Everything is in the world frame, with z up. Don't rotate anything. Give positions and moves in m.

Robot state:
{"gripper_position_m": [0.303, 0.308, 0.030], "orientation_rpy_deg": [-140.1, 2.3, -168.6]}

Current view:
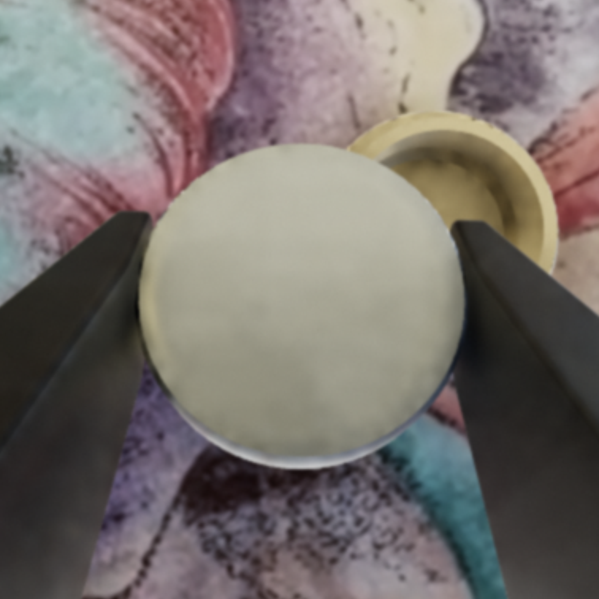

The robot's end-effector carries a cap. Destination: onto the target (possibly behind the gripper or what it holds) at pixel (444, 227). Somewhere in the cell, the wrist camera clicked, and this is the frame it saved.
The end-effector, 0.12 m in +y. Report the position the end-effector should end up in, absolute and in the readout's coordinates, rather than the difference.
[0.303, 0.428, 0.030]
